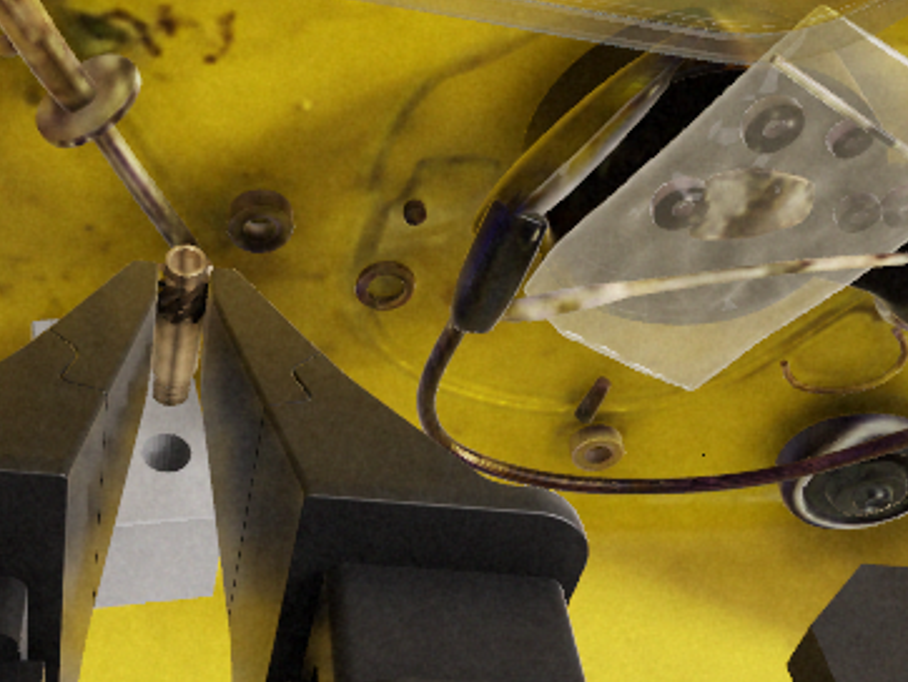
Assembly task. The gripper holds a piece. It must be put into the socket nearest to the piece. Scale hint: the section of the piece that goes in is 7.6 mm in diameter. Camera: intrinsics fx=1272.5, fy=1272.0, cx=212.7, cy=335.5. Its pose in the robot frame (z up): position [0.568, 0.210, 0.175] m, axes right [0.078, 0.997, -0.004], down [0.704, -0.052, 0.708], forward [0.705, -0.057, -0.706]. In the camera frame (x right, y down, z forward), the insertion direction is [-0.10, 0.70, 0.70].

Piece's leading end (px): (170, 389)
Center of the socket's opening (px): (166, 452)
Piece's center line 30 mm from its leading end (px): (184, 273)
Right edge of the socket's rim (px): (191, 455)
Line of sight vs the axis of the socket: 40°
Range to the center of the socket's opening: 21.7 cm
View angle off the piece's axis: 34°
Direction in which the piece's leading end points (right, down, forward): [-0.10, 0.60, 0.80]

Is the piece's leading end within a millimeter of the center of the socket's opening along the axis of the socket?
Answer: No
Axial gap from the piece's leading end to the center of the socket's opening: 12 mm
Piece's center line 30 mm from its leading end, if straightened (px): (185, 252)
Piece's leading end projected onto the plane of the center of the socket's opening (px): (165, 437)

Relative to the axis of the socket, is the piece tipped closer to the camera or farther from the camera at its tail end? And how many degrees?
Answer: Closer, 8°

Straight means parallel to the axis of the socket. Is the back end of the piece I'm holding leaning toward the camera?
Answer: Yes.

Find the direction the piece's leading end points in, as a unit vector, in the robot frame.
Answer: [0.97, -0.17, -0.14]

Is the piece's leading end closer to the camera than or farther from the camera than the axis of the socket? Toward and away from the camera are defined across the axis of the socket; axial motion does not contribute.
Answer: Farther

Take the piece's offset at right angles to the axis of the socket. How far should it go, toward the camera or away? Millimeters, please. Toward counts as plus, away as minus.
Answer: +3 mm

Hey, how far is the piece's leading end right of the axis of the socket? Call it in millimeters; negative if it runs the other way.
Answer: -1

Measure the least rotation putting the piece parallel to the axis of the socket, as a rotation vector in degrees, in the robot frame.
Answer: [-1, -8, 0]
